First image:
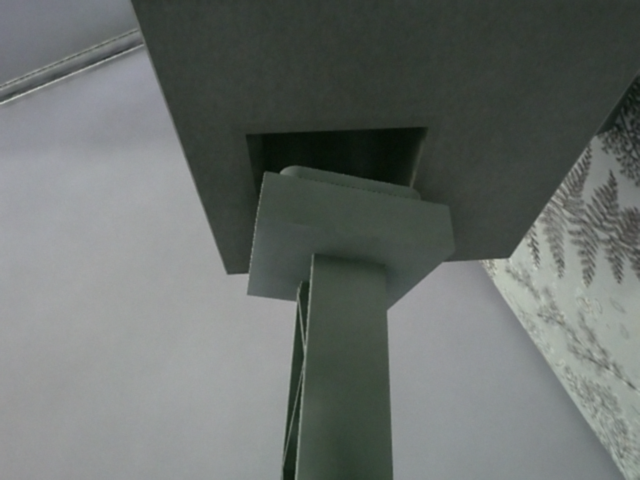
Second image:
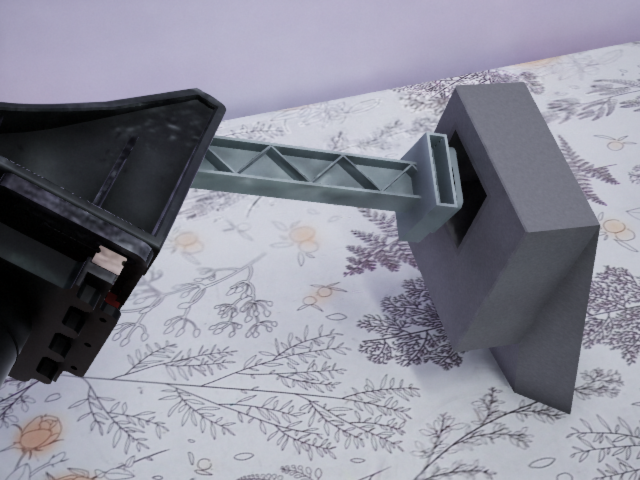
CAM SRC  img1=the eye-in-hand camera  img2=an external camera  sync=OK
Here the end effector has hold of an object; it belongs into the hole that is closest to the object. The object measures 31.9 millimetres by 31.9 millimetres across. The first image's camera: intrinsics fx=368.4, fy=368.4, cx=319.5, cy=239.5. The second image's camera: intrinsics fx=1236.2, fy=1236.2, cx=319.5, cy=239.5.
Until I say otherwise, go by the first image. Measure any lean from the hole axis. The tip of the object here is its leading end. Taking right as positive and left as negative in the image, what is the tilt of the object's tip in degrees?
8.2°
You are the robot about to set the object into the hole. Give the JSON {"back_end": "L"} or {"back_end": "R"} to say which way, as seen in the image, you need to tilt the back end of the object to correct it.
{"back_end": "R"}
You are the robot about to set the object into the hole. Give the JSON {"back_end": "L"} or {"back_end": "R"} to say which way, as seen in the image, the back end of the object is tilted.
{"back_end": "L"}
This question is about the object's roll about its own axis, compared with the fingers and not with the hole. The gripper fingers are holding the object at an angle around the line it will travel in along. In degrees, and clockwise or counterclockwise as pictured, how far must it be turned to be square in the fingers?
2.0 degrees, counterclockwise
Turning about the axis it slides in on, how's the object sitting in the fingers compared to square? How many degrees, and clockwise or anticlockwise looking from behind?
2.0 degrees clockwise
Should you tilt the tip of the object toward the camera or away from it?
away
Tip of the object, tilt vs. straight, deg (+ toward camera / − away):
6.9°
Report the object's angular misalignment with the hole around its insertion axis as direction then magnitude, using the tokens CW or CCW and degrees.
CW 12.5
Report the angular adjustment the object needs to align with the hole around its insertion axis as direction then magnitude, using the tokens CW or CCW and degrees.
CCW 12.5
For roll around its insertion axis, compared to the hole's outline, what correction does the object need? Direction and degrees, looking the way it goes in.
Counterclockwise 12.5°
